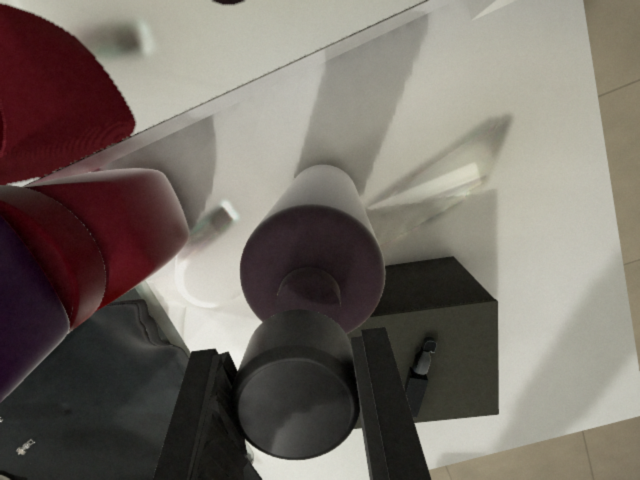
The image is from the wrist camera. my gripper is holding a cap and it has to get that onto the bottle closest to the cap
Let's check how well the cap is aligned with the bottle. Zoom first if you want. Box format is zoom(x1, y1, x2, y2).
zoom(200, 230, 450, 480)
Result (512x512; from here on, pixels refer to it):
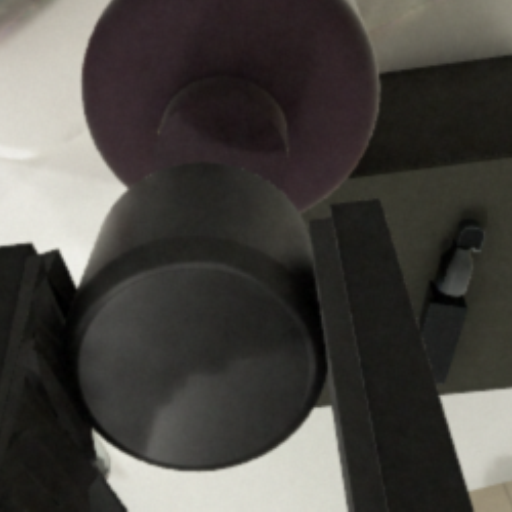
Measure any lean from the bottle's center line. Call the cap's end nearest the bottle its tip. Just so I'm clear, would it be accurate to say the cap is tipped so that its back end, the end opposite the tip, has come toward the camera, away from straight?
Yes
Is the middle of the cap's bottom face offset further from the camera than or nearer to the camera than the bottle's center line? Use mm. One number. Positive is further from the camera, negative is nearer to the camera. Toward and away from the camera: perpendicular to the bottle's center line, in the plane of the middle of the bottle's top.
3
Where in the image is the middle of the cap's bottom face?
(204, 260)
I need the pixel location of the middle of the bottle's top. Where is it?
(220, 161)
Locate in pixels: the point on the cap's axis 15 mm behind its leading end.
(198, 325)
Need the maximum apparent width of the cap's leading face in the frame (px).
216
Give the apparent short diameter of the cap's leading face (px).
191
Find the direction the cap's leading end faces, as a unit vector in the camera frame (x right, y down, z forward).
[-0.01, -0.23, 0.97]
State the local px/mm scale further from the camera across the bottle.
4.6
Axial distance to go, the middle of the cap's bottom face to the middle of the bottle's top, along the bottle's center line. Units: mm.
25 mm
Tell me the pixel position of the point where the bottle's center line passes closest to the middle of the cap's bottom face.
(208, 244)
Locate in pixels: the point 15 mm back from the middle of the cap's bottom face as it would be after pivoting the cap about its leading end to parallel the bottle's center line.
(193, 332)
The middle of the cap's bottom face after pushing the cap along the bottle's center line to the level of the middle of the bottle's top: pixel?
(216, 175)
